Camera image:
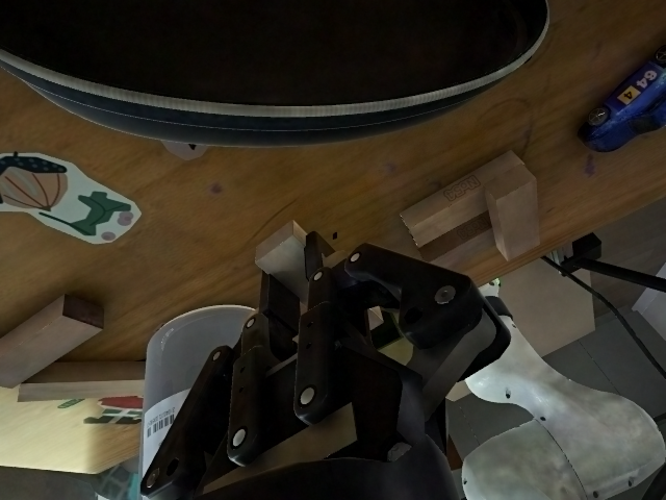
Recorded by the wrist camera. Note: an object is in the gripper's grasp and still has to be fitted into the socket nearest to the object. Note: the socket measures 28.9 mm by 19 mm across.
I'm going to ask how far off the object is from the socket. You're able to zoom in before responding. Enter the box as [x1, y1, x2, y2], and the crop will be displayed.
[200, 180, 410, 390]
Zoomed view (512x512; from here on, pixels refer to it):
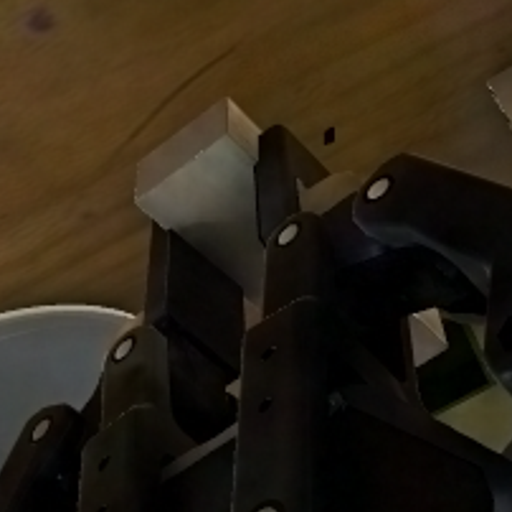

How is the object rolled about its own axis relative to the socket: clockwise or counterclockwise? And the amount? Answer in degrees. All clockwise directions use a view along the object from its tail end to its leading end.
1.7 degrees clockwise

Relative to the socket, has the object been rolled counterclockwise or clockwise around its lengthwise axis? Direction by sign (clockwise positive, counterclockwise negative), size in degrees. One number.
1.7

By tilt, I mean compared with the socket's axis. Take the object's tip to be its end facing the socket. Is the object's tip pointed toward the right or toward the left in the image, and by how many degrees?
Toward the right, 13.3°

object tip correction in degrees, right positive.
-13.3

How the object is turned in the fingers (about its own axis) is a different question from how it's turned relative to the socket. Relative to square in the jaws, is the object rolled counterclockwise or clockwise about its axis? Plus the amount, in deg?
1.6 degrees clockwise

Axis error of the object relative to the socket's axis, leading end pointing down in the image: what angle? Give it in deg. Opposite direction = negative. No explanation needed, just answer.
15.8

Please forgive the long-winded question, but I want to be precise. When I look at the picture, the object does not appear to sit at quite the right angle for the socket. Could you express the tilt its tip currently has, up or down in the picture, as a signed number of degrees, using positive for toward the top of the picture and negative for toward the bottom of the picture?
-15.8°

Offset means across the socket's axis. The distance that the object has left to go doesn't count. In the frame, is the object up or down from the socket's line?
It's up from the line in the frame.

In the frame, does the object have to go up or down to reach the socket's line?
It has to go down in the frame.

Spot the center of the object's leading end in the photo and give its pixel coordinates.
[400, 352]

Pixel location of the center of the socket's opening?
[420, 376]

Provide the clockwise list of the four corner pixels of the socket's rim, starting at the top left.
[356, 370], [457, 316], [489, 383], [382, 439]

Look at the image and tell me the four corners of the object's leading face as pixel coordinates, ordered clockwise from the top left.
[355, 356], [436, 305], [449, 348], [363, 400]

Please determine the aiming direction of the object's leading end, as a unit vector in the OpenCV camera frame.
[0.61, 0.62, 0.50]

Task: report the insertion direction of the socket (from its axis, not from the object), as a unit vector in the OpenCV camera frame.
[0.43, 0.47, 0.77]

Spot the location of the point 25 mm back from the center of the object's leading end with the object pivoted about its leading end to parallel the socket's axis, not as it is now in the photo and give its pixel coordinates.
[357, 314]

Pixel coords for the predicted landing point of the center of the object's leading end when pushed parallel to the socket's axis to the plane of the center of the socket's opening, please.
[417, 367]

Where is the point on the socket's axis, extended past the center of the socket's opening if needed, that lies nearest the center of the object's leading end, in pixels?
[403, 362]
